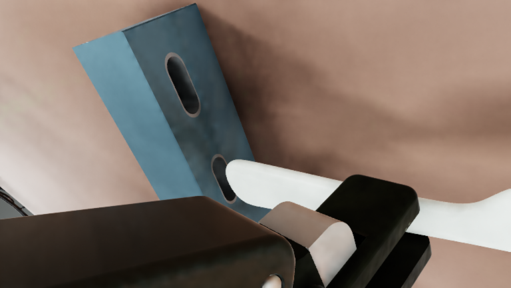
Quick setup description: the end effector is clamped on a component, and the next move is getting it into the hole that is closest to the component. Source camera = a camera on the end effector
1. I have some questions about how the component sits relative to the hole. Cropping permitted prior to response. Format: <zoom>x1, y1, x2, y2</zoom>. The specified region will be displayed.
<zoom>150, 70, 350, 270</zoom>
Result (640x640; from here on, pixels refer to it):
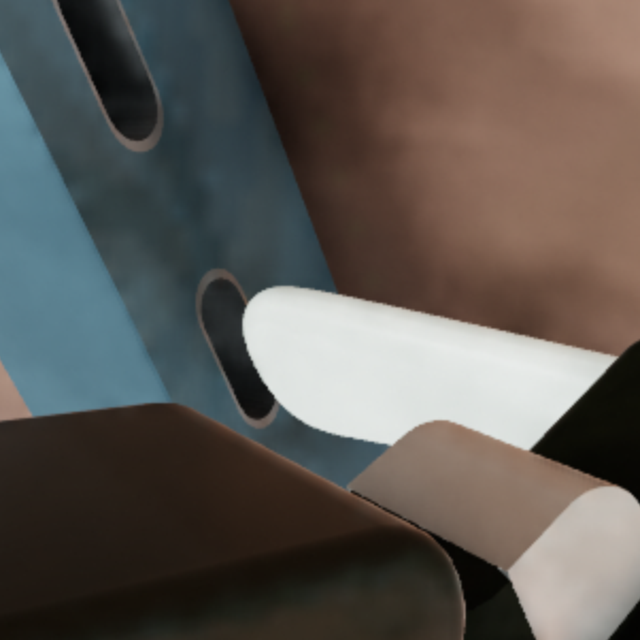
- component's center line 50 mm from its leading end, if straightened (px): (573, 403)
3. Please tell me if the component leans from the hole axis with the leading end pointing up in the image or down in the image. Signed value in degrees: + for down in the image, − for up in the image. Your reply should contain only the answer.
-1.2
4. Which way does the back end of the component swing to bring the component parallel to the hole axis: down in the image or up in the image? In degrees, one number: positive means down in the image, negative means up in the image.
-1.2
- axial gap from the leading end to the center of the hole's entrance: 8.0 mm
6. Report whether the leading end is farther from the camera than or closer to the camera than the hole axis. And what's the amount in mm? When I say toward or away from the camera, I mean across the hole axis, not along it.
closer, 4.8 mm
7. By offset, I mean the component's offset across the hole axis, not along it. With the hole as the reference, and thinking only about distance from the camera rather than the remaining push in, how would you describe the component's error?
Closer to the camera than the target
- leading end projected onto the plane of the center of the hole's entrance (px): (219, 344)
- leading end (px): (257, 351)
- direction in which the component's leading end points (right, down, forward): [-0.71, -0.05, 0.70]
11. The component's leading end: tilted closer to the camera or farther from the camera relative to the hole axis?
farther
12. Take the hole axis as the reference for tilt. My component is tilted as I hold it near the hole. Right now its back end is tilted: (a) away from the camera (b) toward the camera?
b
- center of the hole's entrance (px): (240, 350)
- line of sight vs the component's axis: 42.1 deg
